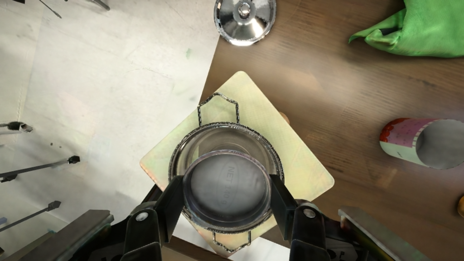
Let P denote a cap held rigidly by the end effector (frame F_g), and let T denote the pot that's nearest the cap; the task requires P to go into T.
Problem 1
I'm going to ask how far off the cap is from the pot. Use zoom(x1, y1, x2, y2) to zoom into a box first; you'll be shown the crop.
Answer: zoom(90, 21, 330, 261)
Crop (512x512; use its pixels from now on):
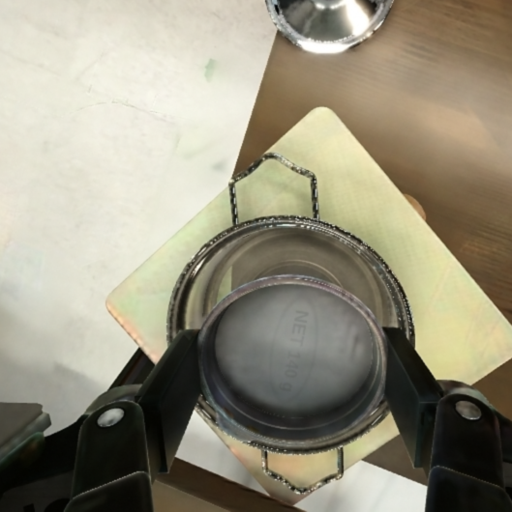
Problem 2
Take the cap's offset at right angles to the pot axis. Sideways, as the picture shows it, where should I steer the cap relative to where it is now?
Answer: Further left
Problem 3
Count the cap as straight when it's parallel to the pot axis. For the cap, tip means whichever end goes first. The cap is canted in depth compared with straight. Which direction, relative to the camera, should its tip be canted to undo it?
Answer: Away from the camera
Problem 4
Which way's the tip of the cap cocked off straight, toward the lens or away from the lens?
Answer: Toward
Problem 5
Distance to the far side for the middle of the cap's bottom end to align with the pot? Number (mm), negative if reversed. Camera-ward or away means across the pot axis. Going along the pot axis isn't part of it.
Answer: 1
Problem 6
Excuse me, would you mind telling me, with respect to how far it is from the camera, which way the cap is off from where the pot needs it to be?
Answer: Too near the camera
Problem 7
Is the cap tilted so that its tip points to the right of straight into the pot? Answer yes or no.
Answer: no
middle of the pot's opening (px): (285, 340)
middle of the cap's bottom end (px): (293, 352)
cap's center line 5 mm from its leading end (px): (292, 360)
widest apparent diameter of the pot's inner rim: 242 px
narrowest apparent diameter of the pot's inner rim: 227 px
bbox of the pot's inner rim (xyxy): [170, 220, 409, 451]
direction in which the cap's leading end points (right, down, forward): [0.04, -0.25, 0.97]
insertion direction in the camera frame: [0.10, -0.12, 0.99]
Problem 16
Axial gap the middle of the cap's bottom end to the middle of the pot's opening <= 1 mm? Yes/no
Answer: no
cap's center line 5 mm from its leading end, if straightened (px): (291, 359)
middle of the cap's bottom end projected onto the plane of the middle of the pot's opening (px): (296, 340)
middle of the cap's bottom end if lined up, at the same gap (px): (281, 352)
